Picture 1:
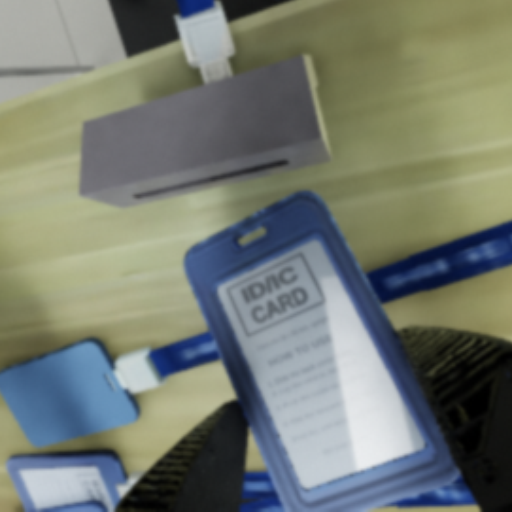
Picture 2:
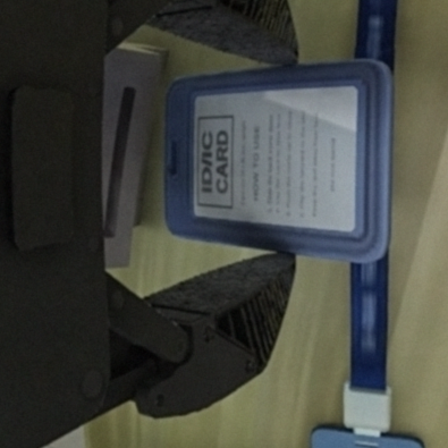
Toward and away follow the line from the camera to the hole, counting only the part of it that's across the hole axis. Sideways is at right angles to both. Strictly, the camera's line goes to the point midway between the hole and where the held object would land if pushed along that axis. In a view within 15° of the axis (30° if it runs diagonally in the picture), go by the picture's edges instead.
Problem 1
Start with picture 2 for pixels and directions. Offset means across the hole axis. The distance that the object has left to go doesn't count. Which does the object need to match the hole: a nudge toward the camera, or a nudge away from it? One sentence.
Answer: It needs a nudge toward the camera.
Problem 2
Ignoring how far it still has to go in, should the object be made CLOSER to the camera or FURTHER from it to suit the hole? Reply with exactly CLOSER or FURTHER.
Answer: CLOSER
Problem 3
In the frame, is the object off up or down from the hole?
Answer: up
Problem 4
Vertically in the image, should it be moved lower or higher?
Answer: Lower
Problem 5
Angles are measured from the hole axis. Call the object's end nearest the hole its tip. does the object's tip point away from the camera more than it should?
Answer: no
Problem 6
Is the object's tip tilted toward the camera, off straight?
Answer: Yes.
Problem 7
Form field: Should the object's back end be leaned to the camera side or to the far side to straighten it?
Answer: The back end should be leaned 4° to the camera side.
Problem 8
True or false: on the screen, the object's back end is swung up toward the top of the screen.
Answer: True
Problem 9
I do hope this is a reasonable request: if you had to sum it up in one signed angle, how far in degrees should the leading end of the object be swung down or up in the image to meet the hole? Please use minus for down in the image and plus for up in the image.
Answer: +20°
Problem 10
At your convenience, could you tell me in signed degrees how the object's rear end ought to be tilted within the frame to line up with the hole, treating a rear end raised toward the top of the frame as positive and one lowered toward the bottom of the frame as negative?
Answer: -20°
